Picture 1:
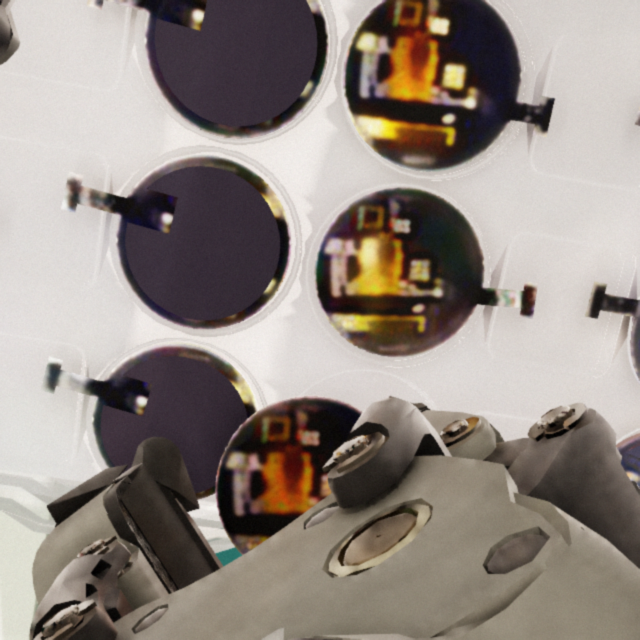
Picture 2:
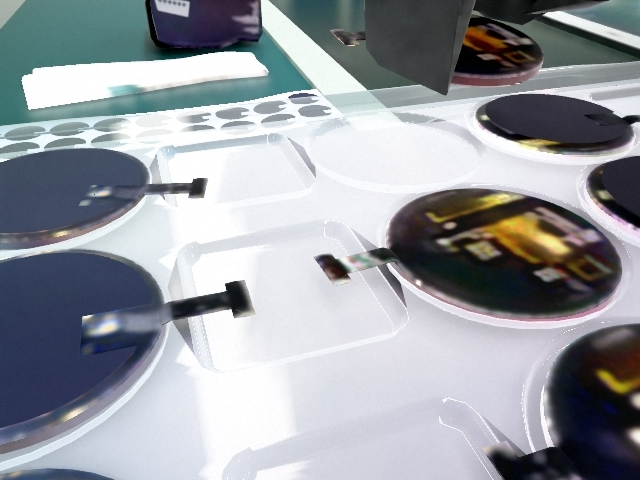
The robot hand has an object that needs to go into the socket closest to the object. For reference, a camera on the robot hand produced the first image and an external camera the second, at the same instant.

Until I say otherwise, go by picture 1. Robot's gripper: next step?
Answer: Swing the object's rear end 9 degrees away from the viewer, pivoting on its leading end. Shift the object 15 mm to the right and 4 mm away from the viewer. Then push it straight in.
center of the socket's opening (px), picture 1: [361, 454]
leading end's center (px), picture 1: [309, 487]
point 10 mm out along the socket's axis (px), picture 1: [365, 469]
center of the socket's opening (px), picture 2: [394, 143]
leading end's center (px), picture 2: [451, 49]
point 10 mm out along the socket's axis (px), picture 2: [397, 108]
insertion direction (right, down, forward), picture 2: [0.00, 0.83, 0.55]
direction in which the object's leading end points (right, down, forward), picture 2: [-0.09, 0.76, 0.65]
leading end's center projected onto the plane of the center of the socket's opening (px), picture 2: [440, 135]
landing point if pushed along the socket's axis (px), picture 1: [307, 451]
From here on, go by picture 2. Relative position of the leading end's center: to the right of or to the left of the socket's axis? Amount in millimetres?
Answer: right, 13 mm
